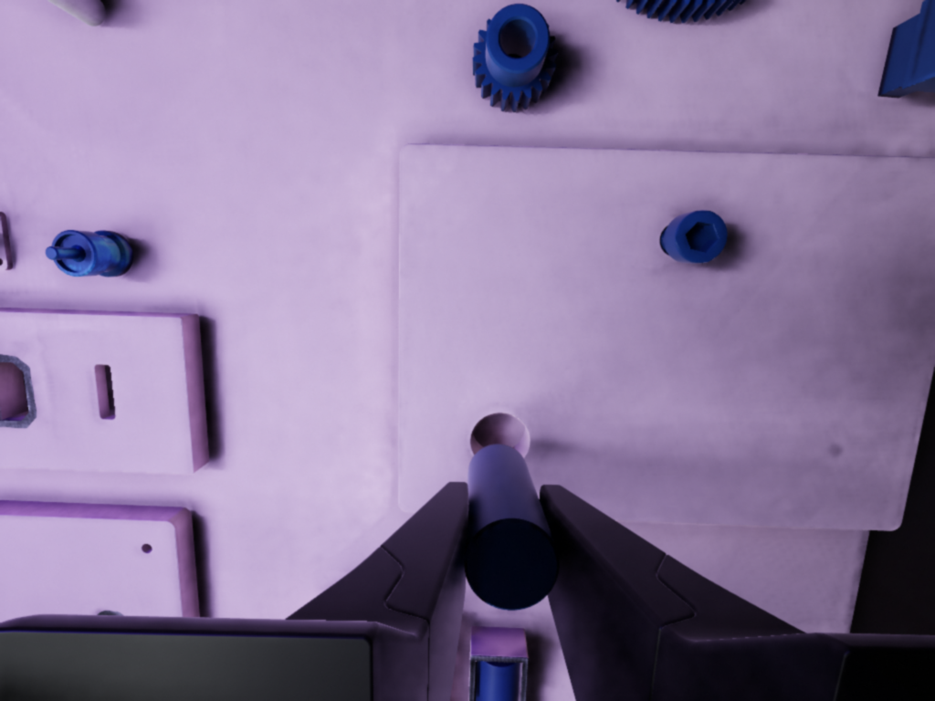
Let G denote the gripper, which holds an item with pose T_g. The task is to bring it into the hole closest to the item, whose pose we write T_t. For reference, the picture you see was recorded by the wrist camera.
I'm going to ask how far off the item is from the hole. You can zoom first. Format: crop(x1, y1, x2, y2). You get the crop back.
crop(290, 320, 620, 650)
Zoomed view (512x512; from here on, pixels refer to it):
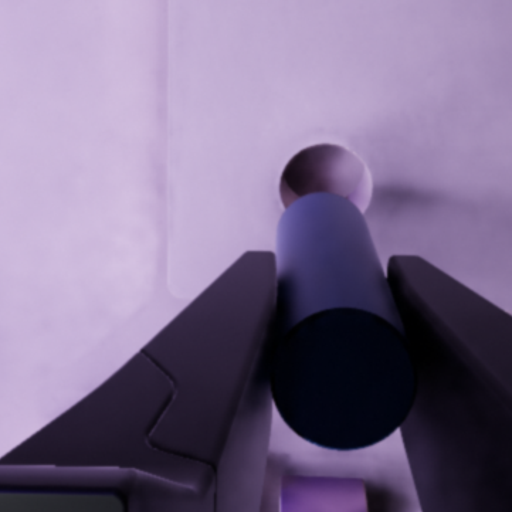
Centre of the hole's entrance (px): (325,188)
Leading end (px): (322,236)
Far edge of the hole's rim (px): (330,231)
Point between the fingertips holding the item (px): (318,290)
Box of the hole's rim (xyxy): [280, 144, 371, 230]
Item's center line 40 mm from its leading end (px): (338,341)
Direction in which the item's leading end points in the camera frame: [0.01, -0.07, 1.00]
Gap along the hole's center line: 14.1 mm
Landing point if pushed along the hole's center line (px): (319,204)
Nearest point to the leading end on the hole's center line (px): (329,218)
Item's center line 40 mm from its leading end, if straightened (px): (335,379)
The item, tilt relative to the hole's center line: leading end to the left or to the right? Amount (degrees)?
Left, 1°
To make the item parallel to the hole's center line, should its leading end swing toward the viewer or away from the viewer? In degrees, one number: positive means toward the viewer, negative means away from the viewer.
7
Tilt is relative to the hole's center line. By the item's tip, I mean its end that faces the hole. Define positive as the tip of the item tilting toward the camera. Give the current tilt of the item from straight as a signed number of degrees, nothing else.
-7
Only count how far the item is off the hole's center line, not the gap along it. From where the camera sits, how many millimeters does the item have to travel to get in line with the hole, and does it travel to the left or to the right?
1.6 mm, to the right
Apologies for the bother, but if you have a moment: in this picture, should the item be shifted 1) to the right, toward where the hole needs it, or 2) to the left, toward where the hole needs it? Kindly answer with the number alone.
1
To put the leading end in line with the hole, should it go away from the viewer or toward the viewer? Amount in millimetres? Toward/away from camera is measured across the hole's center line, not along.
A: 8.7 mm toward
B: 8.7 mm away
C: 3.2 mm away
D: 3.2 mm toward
D
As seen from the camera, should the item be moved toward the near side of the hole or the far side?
near
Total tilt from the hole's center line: 7°
